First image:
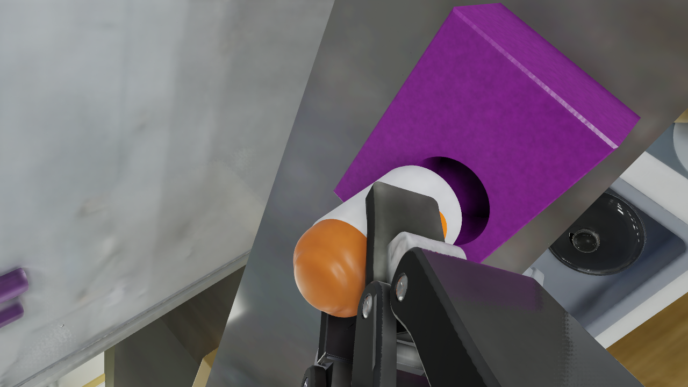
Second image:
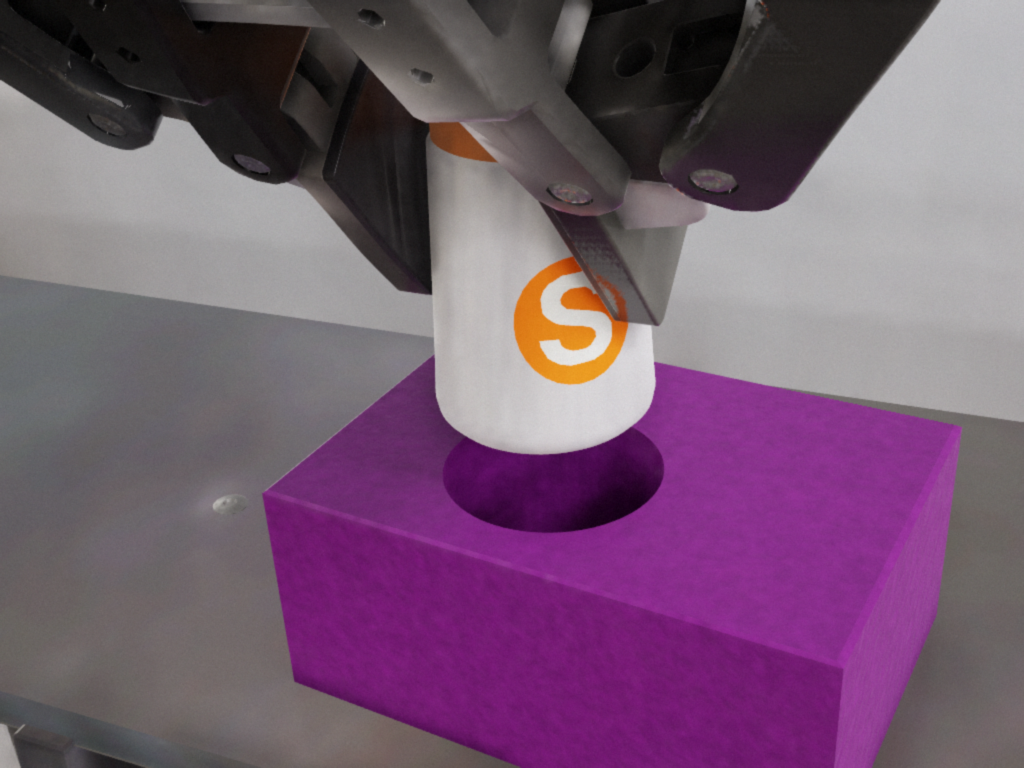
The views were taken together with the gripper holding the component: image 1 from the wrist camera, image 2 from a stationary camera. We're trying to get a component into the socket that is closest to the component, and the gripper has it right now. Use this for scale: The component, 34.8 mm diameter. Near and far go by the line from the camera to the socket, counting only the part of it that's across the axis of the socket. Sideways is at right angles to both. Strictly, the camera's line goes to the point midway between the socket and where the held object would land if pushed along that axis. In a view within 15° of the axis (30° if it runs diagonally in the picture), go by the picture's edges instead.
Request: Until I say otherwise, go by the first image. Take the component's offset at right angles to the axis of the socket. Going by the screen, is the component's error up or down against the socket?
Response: The error is up on the screen.
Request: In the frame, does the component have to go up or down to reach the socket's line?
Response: It has to go down in the frame.
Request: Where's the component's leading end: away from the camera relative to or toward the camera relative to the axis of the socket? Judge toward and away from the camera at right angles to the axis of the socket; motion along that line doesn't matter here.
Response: away
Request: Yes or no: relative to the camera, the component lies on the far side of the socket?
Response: Yes
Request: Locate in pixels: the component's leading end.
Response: (420, 208)
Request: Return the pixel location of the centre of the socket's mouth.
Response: (443, 202)
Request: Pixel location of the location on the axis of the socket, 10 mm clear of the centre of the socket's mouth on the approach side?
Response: (430, 211)
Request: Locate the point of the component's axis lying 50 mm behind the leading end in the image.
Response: (335, 270)
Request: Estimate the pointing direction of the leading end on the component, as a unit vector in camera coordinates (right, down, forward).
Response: [0.61, -0.34, 0.71]
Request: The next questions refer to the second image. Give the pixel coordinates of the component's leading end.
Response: (546, 403)
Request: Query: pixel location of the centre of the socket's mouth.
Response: (552, 467)
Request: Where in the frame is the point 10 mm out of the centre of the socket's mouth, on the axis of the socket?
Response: (550, 414)
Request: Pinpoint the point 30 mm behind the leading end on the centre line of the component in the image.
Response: (537, 230)
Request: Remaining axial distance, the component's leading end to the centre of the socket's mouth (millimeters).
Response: 9 mm
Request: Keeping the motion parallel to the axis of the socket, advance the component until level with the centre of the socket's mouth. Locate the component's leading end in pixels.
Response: (548, 452)
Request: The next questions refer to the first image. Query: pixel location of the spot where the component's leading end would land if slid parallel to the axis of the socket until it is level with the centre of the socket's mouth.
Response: (432, 199)
